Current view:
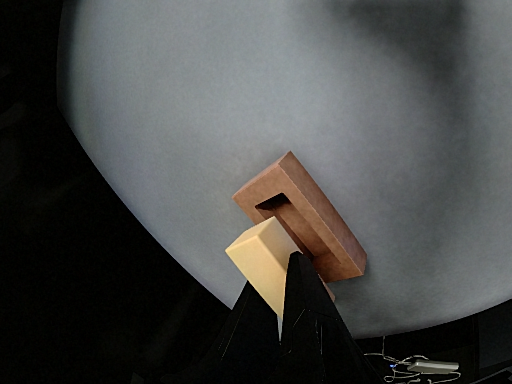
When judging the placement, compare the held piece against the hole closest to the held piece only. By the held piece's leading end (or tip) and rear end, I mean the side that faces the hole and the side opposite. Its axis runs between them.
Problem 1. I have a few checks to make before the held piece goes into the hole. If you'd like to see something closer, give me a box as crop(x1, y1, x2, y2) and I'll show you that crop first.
crop(210, 150, 400, 340)
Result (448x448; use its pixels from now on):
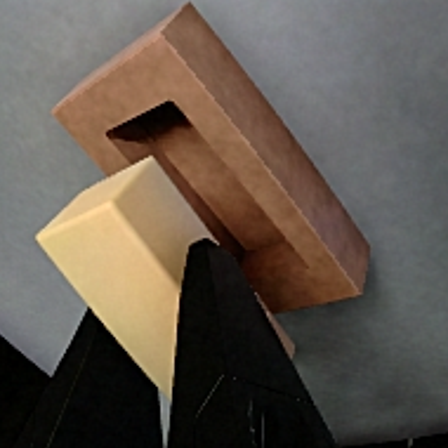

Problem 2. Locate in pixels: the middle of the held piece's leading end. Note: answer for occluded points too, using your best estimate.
[192, 271]

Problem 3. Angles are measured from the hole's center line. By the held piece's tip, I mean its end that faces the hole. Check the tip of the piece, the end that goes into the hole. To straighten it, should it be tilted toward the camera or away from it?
Toward the camera

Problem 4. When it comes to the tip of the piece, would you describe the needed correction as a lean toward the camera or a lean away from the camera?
Toward

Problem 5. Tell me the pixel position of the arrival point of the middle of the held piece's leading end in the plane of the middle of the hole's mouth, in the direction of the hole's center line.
[227, 200]

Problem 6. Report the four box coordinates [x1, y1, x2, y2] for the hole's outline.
[105, 103, 308, 279]

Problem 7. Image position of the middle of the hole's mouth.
[209, 203]

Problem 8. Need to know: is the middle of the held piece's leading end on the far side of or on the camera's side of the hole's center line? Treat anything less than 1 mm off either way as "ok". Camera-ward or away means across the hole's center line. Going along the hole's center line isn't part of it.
Camera's side

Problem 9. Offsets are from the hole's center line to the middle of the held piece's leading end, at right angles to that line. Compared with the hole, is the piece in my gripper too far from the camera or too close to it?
It's too close to the camera.

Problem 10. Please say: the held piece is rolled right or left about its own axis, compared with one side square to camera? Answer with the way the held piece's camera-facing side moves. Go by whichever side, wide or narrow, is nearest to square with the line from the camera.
Right

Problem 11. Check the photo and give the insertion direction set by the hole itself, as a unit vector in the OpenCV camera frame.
[0.47, -0.52, 0.72]

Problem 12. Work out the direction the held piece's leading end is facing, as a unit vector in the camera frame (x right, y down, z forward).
[0.43, -0.31, 0.85]

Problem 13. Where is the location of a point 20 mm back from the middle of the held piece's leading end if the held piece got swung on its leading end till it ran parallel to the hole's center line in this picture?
[156, 339]

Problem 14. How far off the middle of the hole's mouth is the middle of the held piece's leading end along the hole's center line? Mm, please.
26 mm
